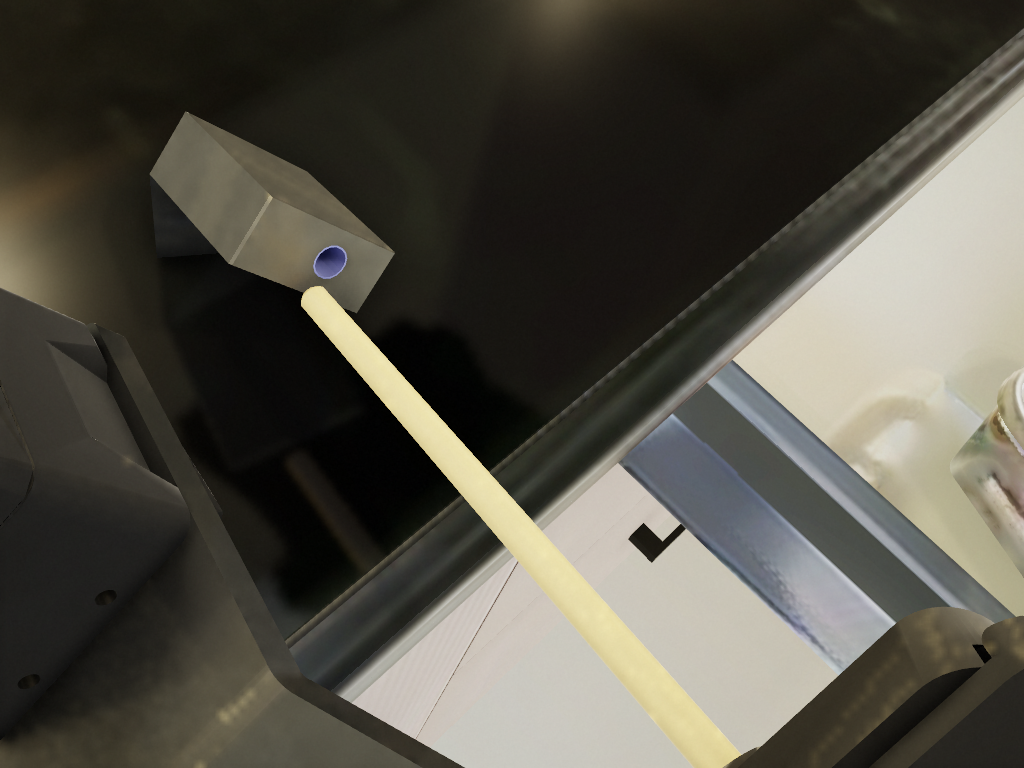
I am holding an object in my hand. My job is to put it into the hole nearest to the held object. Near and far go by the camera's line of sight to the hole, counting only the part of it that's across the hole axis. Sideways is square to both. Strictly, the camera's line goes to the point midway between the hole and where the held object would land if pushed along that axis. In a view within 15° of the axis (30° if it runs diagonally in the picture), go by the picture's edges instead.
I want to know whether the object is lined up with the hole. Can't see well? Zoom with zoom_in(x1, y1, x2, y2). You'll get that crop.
zoom_in(220, 200, 390, 370)
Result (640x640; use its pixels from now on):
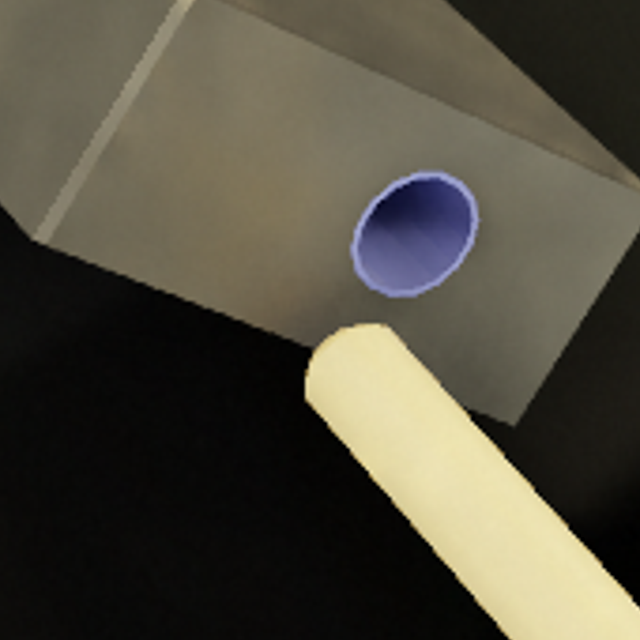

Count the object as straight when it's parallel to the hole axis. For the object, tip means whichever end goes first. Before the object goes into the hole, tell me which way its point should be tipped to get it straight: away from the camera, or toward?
Away

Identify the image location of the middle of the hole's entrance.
[415, 234]

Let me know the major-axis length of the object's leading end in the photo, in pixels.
108 px

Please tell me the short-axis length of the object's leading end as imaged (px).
55 px

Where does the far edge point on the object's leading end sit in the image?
[358, 371]

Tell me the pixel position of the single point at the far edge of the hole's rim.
[448, 270]

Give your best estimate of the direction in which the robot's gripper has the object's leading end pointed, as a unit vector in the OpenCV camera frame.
[-0.64, -0.69, 0.34]

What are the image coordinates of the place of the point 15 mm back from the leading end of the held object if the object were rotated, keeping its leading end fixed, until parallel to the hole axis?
[485, 508]

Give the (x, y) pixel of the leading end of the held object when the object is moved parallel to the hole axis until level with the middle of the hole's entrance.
[312, 325]
